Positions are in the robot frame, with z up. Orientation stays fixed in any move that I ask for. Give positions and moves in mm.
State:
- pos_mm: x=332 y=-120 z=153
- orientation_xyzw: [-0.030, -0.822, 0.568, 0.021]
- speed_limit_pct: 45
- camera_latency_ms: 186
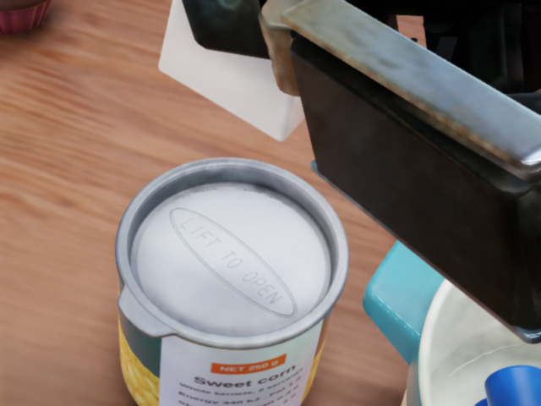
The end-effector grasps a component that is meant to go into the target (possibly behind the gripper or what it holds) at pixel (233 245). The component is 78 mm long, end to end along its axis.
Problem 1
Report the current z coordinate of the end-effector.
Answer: 153
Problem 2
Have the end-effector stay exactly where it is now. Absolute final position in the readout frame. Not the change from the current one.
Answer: x=332 y=-120 z=153
